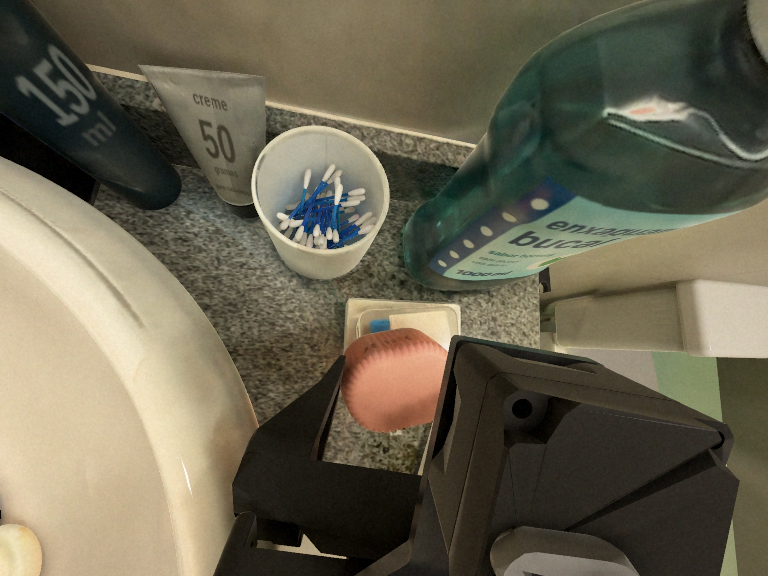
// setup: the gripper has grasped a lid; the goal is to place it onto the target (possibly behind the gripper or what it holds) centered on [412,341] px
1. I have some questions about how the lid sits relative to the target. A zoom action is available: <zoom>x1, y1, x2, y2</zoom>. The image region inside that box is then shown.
<zoom>220, 240, 500, 520</zoom>
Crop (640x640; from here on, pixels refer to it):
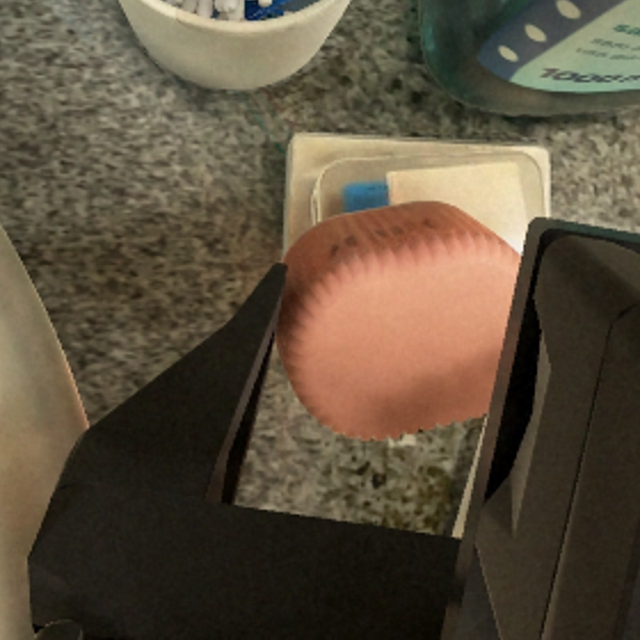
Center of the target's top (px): (440, 231)
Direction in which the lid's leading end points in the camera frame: [-0.22, 0.00, 0.98]
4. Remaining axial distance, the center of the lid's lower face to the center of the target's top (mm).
Unclear at this size: about 20 to 44 mm. A closer look would help.
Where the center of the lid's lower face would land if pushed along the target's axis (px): (370, 284)
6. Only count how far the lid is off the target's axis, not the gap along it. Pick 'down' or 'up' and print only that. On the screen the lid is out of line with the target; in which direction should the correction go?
up
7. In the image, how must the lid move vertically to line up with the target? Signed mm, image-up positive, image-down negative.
+17 mm
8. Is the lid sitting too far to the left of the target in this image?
Yes
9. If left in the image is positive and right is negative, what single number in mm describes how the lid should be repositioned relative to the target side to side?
-23 mm
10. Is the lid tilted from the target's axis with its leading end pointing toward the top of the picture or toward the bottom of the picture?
Up
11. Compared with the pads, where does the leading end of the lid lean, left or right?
Left
